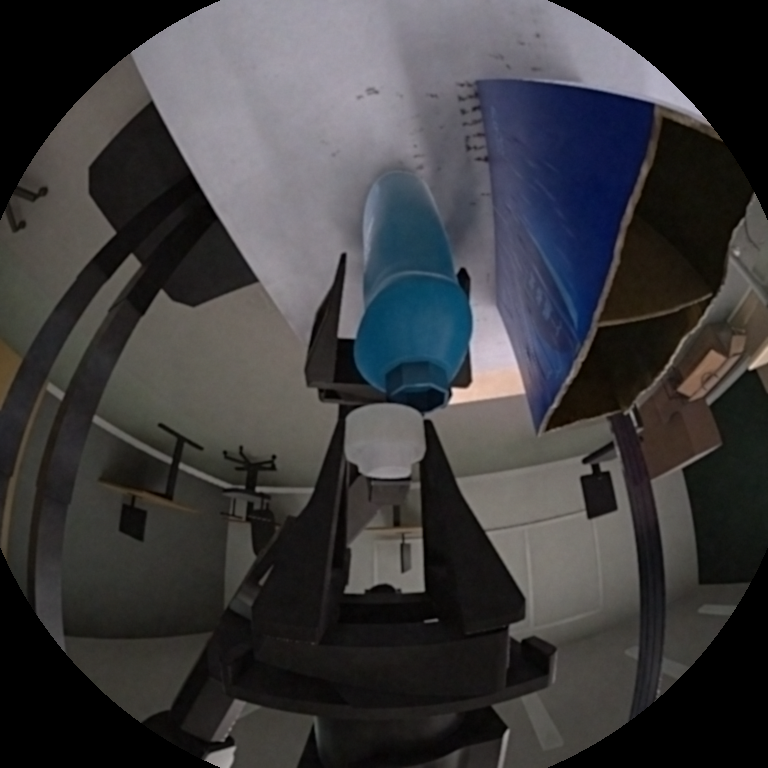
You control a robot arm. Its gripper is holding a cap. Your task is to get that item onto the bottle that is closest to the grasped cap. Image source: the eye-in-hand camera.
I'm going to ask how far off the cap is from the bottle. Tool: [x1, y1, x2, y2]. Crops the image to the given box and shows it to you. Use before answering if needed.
[290, 330, 480, 520]
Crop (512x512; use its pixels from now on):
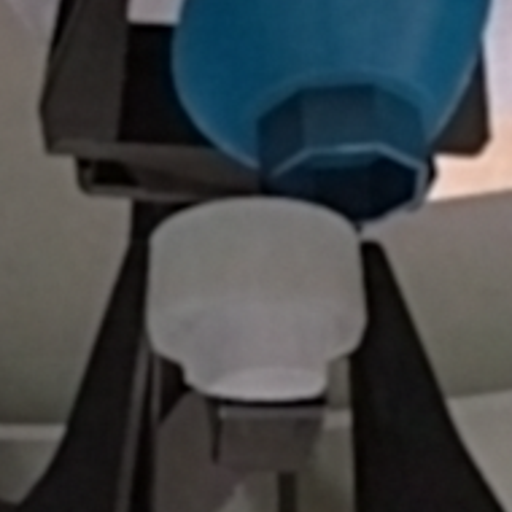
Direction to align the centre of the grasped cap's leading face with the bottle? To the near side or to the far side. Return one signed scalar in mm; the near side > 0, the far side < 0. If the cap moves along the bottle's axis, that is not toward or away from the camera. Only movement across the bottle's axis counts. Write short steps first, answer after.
Leading end at (254, 250), bottle at (344, 190)
Gap along the axis ≈ 6.3 mm
Pushed straight on, it lands at (254, 214)
Its miss has a component of 18.7 px to the far side
Scale that way ≈ 3.1 px/mm
Offset = 18.7 / 3.1 = 6.0 mm
=> 6.0
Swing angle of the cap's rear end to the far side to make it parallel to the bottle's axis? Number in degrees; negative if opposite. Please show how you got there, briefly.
If it were straight, the cap would be seen about 65° from end-on
It's seen about 64° from end-on
Its rear end leans 65 - 64 = 1° to the near side, so its leading end points to the far side
=> 1
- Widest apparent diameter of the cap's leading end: 208 px
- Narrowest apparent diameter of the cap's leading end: 92 px
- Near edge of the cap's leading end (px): (246, 199)
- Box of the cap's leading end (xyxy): [150, 199, 358, 291]
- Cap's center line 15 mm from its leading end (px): (256, 344)
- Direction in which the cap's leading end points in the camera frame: [-0.01, -0.83, 0.56]
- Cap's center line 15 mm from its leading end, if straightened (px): (256, 344)
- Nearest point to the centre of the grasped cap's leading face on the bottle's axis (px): (347, 228)
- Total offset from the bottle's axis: 15.1 mm
